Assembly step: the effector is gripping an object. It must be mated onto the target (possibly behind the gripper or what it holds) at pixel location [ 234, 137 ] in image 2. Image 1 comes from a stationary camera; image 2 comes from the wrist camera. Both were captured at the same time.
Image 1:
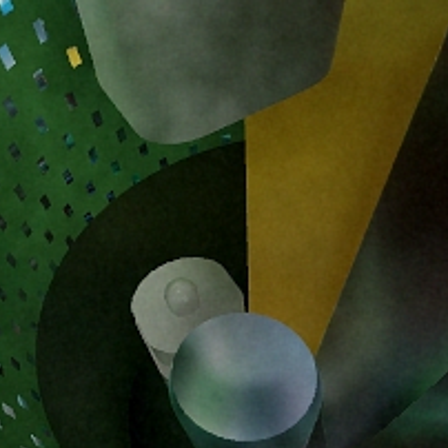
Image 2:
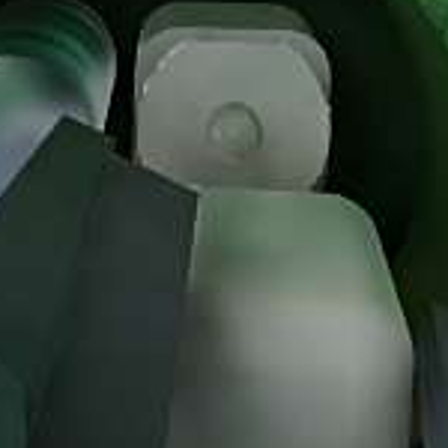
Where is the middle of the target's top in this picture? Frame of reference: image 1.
(178, 284)
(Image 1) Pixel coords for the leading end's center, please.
(202, 70)
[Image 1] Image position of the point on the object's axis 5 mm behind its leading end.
(197, 16)
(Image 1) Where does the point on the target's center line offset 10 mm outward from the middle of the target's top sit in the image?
(166, 246)
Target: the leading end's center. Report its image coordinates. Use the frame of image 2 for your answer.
(254, 301)
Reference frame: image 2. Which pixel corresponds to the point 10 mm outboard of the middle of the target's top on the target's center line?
(237, 154)
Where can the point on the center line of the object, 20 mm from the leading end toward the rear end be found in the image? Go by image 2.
(258, 372)
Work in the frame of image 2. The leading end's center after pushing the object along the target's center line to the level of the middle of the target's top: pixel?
(242, 228)
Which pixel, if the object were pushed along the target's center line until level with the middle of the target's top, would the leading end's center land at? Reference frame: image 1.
(224, 255)
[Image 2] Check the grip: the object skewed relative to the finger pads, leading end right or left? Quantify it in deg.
0 degrees
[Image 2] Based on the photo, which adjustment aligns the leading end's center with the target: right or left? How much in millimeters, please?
1 mm left
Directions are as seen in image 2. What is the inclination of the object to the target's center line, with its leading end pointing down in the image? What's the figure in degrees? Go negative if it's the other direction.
-2
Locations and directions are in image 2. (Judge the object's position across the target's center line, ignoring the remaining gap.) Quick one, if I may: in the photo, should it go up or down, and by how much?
Up, 9 mm
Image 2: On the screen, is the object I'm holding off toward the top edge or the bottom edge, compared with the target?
bottom
